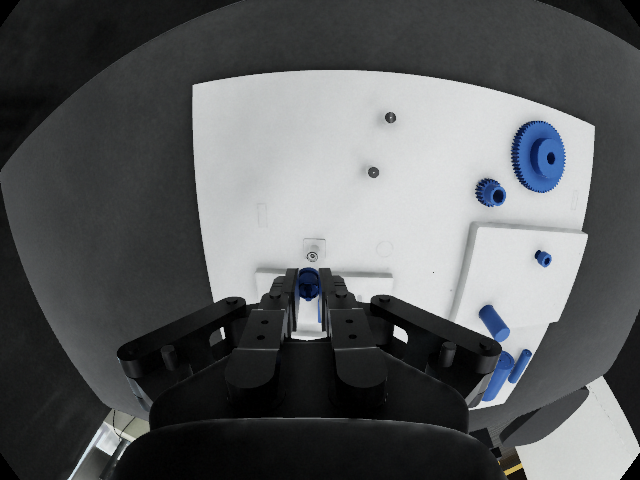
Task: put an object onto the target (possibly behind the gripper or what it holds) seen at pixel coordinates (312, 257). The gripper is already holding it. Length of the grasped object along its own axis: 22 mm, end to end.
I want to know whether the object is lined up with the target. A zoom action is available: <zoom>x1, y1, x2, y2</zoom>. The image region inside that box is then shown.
<zoom>250, 220, 350, 320</zoom>
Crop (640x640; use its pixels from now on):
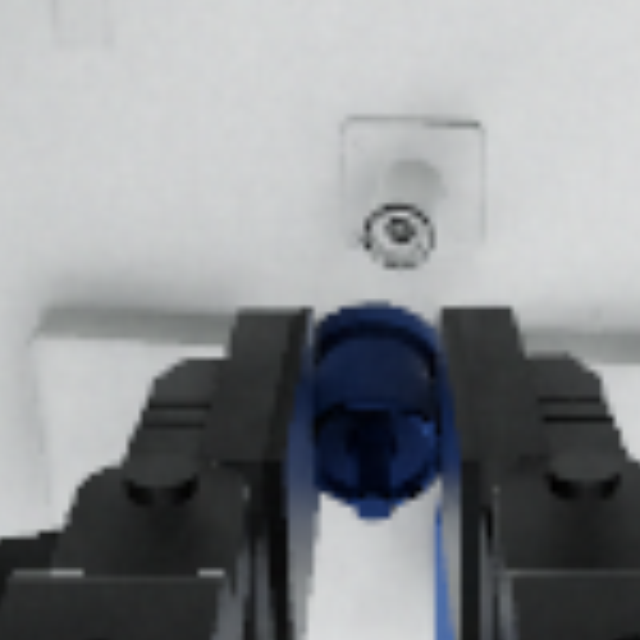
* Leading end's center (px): [373, 360]
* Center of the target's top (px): [398, 238]
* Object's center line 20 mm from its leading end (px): [372, 492]
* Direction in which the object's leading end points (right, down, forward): [-0.03, -0.47, 0.88]
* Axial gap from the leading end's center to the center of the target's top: 36.0 mm
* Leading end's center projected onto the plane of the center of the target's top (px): [411, 216]
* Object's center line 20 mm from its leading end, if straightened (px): [344, 466]
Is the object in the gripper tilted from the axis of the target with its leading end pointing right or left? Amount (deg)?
Left, 8.4°
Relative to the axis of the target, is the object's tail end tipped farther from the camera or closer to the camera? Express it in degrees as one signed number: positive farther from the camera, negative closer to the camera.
6.2
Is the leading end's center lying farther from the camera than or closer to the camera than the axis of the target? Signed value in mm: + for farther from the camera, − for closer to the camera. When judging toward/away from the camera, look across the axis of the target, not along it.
-3.2
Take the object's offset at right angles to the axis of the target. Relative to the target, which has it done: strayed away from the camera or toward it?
toward
